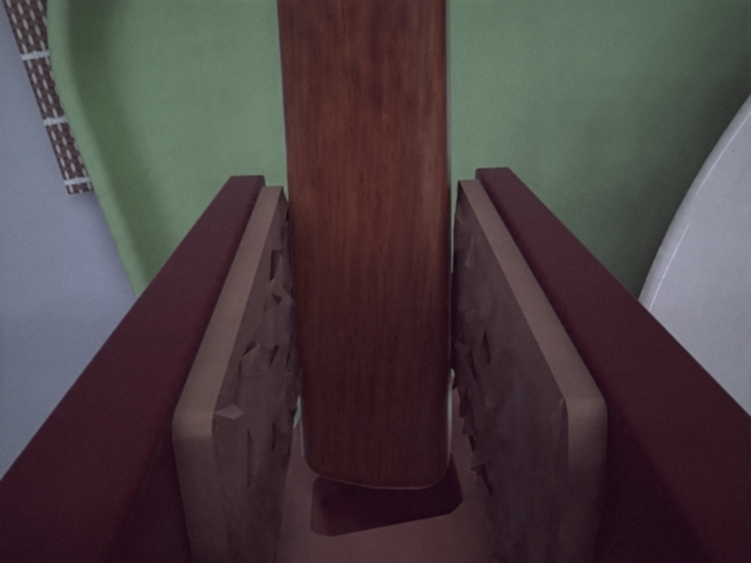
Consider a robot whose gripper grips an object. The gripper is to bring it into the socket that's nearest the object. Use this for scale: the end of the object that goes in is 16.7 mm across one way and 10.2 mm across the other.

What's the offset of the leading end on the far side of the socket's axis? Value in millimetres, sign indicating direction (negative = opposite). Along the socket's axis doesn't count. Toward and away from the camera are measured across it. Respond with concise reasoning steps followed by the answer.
Leading end at (380, 469), socket at (384, 491)
Gap along the axis ≈ 3.9 mm
Pushed straight in, it lands at (387, 494)
Its miss has a component of 4.1 px nearer to the camera
Scale that way ≈ 5.43 px/mm
Offset = 4.1 / 5.43 = 0.8 mm
Answer: -0.8

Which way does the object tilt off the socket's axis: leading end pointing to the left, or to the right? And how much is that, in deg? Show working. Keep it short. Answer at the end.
Leading end at (380, 469)
30 mm back along its center line: (373, 228)
If it were straight, that would be at (318, 234)
The difference has a component of 54.7 px to the right
At about 9.82 px/mm, that's 54.7 / 9.82 = 5.6 mm
Its rear end leans asin(5.6 / 30) = 11° that way, so its leading end points to the left
Answer: left, 11 degrees

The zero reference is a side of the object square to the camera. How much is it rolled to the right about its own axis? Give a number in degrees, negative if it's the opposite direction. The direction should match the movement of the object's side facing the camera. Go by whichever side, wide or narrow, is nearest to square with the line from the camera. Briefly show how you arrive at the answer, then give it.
Across its leading end, its midline runs from (322, 464) to (439, 474)
Square to the camera, that would run from (320, 471) to (439, 467)
So it's rolled about 10° to the left
Answer: -10

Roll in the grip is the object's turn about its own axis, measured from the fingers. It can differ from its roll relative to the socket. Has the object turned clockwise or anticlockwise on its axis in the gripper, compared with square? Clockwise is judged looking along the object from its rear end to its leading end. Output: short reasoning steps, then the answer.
Across its leading end, its midline runs from (322, 464) to (439, 474)
Square in the fingers, that would run from (320, 471) to (439, 467)
So it's rolled about 11° clockwise
Answer: clockwise

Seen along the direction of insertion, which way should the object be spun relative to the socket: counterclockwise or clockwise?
It should be spun counterclockwise.

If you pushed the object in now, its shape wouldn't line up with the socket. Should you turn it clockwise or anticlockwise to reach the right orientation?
Turn it anticlockwise.

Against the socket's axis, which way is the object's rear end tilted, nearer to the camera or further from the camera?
nearer

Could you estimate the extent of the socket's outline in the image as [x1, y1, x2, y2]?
[307, 447, 466, 541]

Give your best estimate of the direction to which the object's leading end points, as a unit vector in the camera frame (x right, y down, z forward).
[0.03, 0.92, 0.38]

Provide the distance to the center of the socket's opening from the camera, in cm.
8.6 cm

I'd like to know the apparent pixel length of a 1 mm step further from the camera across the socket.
5.4

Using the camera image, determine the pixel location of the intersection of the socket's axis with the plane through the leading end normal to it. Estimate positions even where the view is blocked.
(377, 466)
